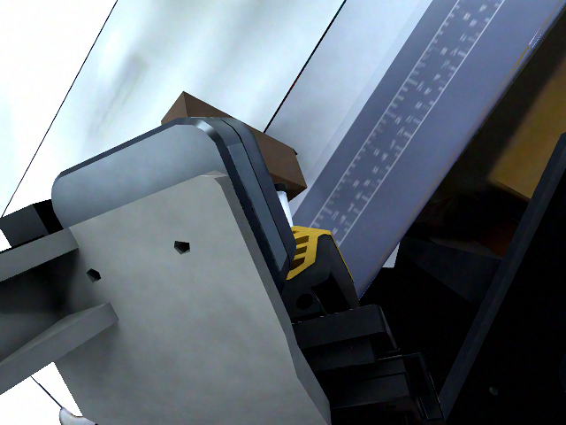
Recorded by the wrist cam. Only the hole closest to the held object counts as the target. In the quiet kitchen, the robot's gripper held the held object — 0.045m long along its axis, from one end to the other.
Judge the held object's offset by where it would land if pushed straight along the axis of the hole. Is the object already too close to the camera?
No
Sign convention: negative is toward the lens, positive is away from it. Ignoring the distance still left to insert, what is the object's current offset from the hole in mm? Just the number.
4
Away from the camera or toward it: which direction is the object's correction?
Toward the camera.
